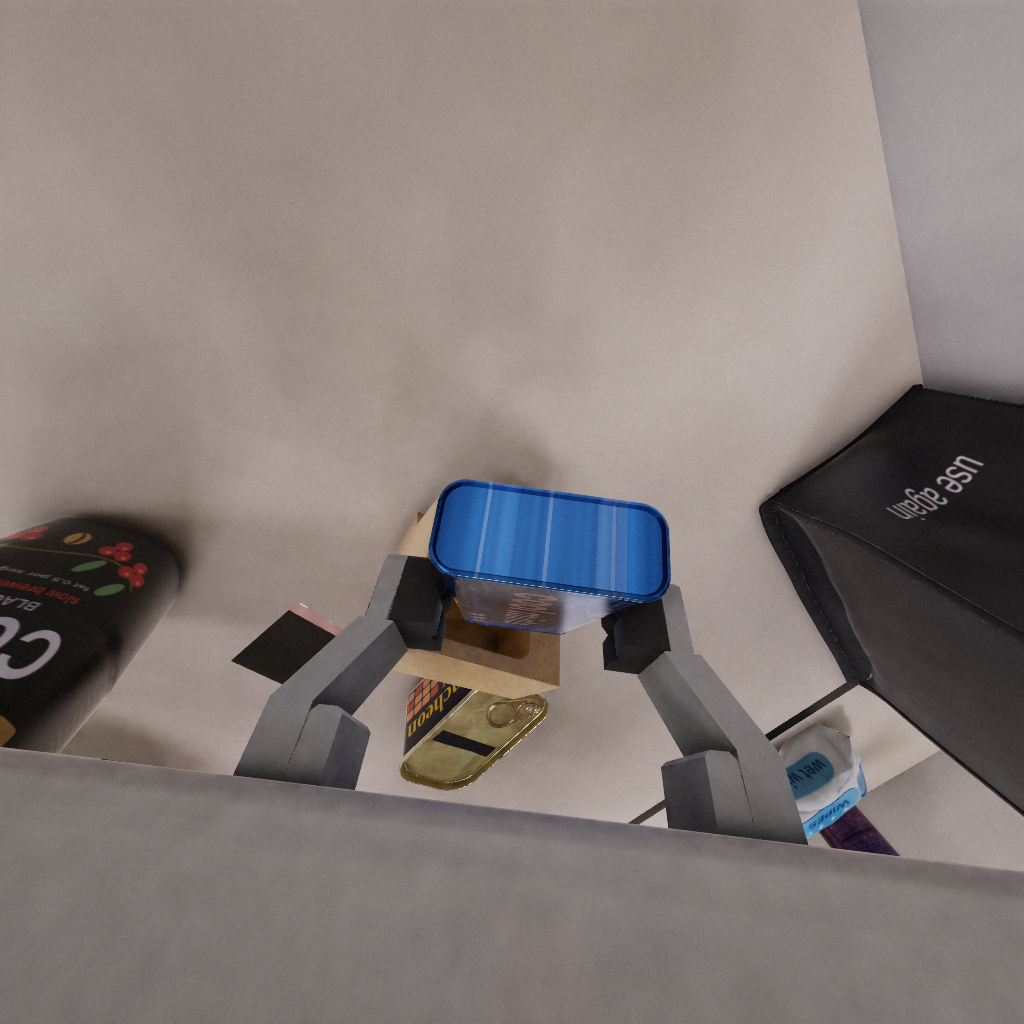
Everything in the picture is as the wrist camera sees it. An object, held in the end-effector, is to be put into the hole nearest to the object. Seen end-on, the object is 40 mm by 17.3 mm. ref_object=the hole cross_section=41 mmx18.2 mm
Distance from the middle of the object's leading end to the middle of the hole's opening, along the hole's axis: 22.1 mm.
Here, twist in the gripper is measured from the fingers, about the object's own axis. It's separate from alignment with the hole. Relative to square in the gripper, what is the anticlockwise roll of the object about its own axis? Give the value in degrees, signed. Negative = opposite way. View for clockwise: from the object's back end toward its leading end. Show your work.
Across its leading end, its midline runs from (462, 596) to (572, 611)
Square in the fingers, that would run from (462, 597) to (572, 610)
So it's rolled about 1° clockwise
Final answer: -1

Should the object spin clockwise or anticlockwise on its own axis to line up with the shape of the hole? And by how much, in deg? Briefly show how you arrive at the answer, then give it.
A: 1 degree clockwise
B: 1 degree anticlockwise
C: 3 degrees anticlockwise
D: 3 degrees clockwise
Across its leading end, its midline runs from (462, 596) to (572, 611)
Matched to the hole, that would run from (462, 593) to (572, 614)
So it's rolled about 3° anticlockwise
Final answer: D

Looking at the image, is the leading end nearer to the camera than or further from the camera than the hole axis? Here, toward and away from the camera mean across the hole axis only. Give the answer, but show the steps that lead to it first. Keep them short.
Leading end at (517, 604), hole at (487, 626)
Gap along the axis ≈ 22.1 mm
Pushed straight in, it lands at (487, 621)
Its miss has a component of 2.2 px further from the camera
Scale that way ≈ 2.14 px/mm
Offset = 2.2 / 2.14 = 1.0 mm
Final answer: Further

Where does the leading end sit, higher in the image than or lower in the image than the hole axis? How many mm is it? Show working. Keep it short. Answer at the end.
Leading end at (517, 604), hole at (487, 626)
Gap along the axis ≈ 22.1 mm
Pushed straight in, it lands at (487, 621)
Its miss has a component of 4.2 px toward the top of the picture
Scale that way ≈ 2.58 px/mm
Offset = 4.2 / 2.58 = 1.6 mm
Final answer: Higher, 1.6 mm

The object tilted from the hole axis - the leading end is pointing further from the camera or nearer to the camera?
Further

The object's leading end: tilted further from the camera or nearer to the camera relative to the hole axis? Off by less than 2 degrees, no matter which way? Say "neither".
Further

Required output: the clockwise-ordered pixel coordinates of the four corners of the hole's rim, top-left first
(445, 589), (531, 618), (528, 662), (435, 635)

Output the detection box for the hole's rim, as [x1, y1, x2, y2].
[435, 589, 531, 662]

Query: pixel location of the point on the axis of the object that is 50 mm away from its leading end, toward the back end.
(533, 573)

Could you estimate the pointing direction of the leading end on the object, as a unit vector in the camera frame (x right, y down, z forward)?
[-0.06, 0.37, 0.93]

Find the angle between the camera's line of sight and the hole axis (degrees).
33 degrees

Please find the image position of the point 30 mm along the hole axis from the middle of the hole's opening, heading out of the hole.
(530, 602)

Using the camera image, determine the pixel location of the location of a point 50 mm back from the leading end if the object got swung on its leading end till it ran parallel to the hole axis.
(619, 546)
